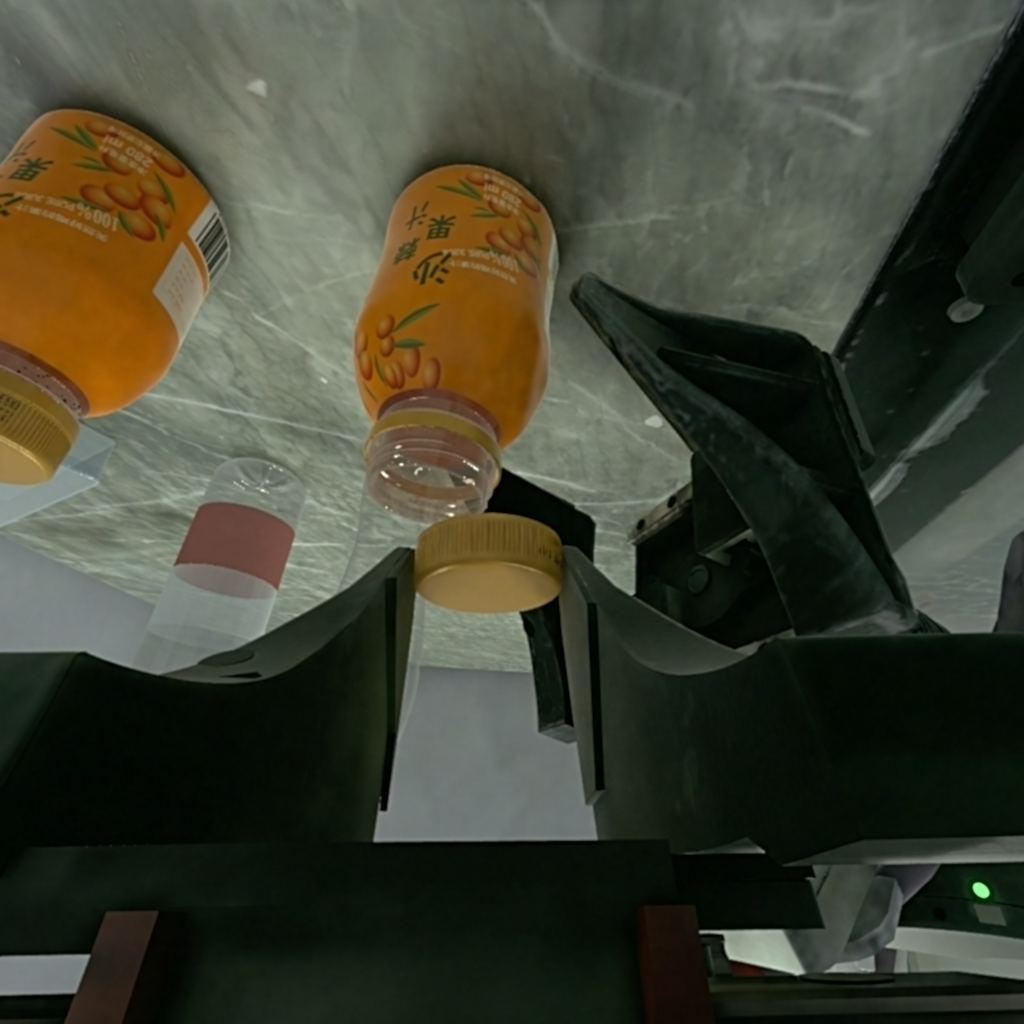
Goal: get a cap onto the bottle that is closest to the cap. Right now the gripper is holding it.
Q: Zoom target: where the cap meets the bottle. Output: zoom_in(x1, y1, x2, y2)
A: zoom_in(250, 240, 690, 680)
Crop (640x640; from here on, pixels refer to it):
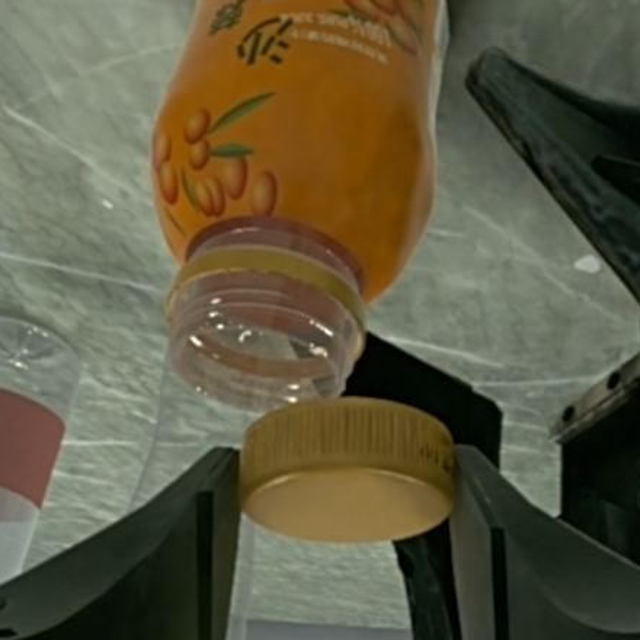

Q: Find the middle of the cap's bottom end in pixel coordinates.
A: (347, 448)

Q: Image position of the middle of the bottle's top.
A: (257, 374)

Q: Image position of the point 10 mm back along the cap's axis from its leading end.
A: (347, 496)

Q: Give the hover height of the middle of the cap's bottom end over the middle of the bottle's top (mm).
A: 12.5 mm

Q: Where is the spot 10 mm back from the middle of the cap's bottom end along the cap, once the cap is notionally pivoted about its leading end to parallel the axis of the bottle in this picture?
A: (341, 497)

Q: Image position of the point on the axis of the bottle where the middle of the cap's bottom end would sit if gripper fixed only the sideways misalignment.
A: (246, 431)

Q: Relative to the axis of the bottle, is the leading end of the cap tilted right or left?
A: left

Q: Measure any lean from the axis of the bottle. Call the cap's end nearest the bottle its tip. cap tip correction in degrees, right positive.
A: 5

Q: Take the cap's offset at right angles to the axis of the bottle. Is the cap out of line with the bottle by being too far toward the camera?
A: No

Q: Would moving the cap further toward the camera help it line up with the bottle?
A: Yes

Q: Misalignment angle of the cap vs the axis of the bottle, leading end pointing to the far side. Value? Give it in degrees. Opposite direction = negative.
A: 2

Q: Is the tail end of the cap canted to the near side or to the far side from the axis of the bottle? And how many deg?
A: near side, 2 degrees
